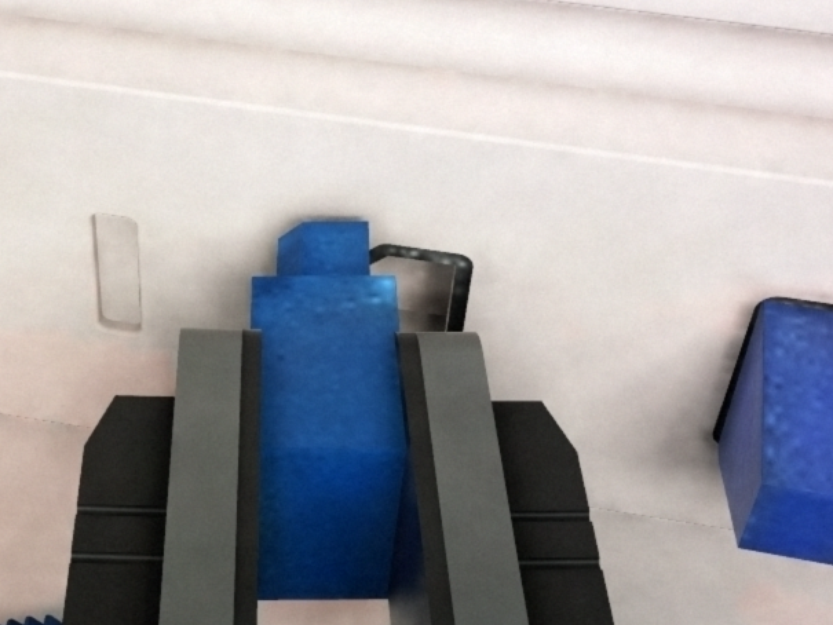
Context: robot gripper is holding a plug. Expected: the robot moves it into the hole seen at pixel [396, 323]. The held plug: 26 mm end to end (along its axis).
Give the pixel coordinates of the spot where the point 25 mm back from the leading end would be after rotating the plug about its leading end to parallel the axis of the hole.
(274, 510)
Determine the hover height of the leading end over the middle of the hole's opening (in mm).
3 mm
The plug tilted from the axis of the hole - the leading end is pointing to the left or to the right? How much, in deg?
Left, 10°
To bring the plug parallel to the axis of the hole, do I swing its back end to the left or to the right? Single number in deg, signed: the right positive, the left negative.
-10
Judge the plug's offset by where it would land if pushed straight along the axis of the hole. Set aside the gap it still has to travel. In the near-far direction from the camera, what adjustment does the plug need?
Move it farther from the camera.
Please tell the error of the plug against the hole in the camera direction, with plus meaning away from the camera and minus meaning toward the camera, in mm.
-6 mm
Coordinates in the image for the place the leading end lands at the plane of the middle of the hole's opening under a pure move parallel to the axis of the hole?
(323, 263)
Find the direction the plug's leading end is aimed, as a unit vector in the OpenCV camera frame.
[0.00, -0.65, 0.76]
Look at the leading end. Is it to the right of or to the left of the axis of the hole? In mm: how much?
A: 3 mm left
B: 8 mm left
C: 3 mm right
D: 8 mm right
B
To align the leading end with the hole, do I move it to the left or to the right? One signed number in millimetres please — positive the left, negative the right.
-8
